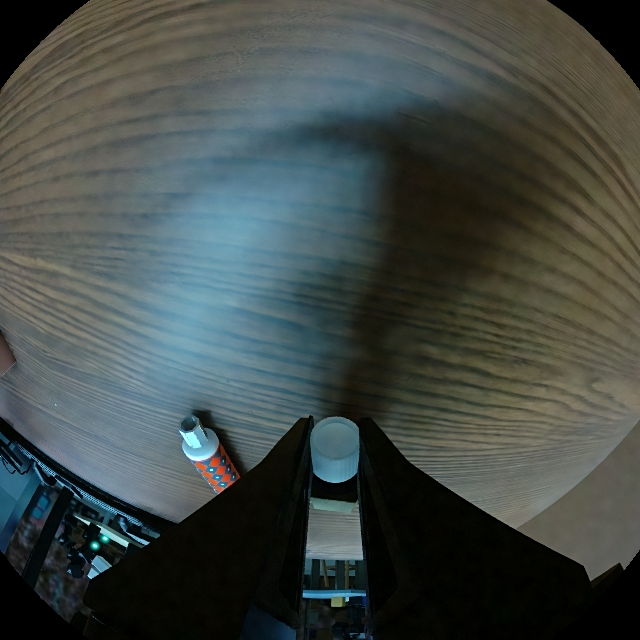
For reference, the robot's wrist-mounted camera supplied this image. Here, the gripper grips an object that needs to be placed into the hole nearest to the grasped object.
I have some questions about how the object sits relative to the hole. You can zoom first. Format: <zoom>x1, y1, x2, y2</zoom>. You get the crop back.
<zoom>280, 390, 390, 500</zoom>
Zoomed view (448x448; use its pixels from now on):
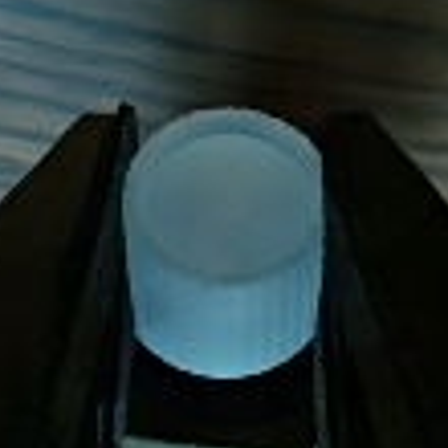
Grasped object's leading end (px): (225, 285)
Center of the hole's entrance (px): (235, 307)
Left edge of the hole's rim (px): (133, 303)
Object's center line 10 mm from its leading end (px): (227, 235)
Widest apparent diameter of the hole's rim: 205 px
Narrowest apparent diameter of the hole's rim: 185 px
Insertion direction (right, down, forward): [0.04, 0.75, 0.66]
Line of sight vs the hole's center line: 17.6°
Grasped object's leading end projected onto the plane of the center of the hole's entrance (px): (225, 305)
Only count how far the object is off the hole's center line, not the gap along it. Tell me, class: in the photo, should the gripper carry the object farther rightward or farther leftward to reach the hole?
It should carry it farther rightward.
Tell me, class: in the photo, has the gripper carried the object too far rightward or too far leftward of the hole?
It has carried it too far leftward.
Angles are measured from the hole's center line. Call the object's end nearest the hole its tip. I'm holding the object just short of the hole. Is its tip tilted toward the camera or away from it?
Toward the camera.
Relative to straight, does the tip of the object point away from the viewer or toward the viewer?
toward
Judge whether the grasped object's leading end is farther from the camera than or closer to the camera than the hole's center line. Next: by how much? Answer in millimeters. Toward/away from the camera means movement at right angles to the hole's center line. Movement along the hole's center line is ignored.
0.2 mm farther
